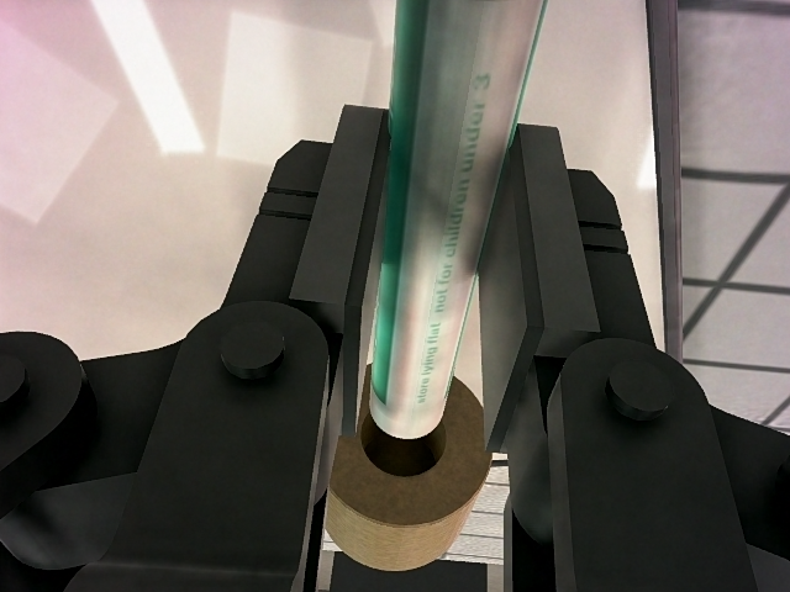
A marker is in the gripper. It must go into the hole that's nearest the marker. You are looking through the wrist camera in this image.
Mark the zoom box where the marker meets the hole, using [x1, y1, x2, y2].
[230, 170, 600, 540]
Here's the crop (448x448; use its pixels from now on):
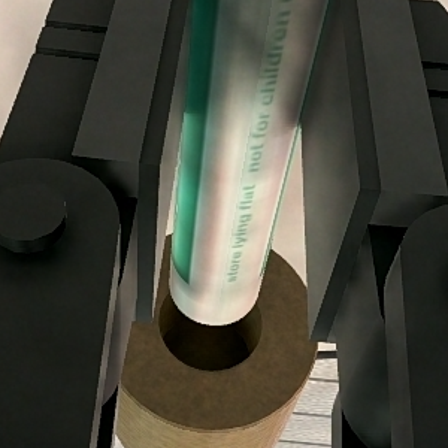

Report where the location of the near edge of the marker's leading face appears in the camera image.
(206, 327)

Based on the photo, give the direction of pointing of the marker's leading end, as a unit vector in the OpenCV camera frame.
[-0.07, 0.63, 0.77]

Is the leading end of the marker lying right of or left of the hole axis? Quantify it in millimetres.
0.5 mm left

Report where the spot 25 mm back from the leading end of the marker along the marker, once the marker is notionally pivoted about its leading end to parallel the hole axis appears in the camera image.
(227, 207)

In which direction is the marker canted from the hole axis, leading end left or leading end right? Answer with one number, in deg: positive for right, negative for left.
0

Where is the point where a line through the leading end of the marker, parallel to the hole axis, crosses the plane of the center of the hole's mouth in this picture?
(207, 322)

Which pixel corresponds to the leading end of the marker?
(213, 287)

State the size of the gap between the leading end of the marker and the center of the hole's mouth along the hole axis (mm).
13.5

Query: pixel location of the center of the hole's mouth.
(210, 321)

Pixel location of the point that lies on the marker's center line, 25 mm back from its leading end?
(227, 201)

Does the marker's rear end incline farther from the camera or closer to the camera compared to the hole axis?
farther

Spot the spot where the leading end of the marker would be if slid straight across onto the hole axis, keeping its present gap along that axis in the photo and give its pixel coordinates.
(216, 286)
